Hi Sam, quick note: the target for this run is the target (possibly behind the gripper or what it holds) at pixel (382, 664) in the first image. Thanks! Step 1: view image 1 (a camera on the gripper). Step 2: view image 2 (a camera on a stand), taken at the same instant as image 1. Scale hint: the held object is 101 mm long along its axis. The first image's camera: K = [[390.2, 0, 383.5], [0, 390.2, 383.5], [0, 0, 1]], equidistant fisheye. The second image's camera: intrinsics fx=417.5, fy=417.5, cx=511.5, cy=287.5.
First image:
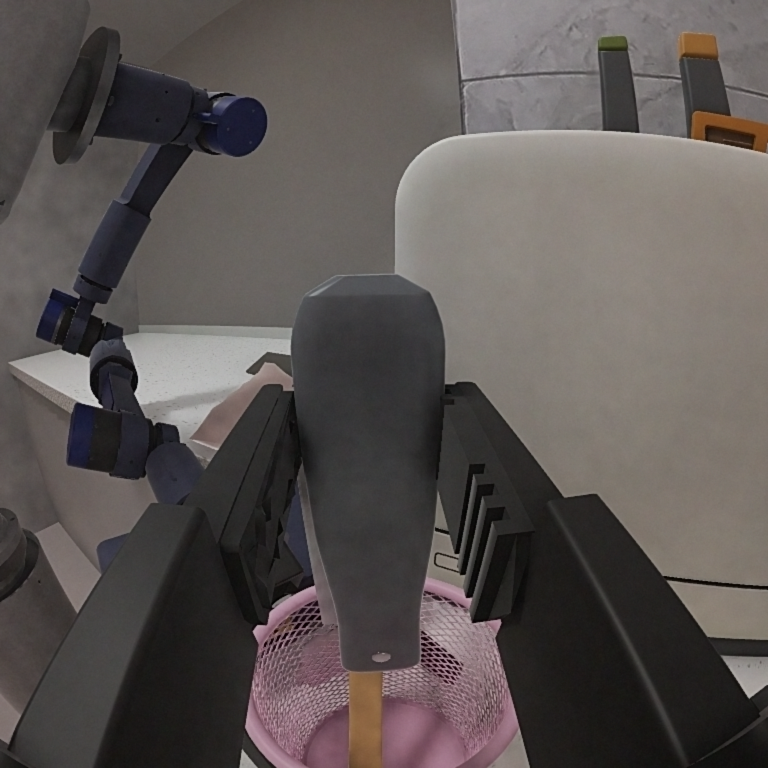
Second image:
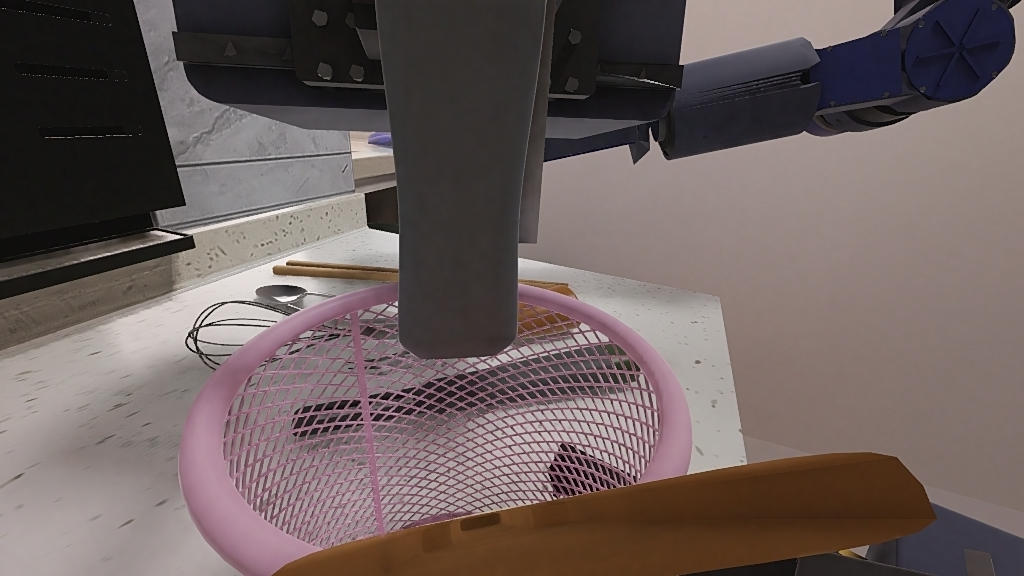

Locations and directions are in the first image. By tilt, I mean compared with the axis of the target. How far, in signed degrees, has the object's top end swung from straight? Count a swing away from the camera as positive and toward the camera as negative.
-3°

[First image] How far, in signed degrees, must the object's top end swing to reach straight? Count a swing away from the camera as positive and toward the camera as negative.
+3°
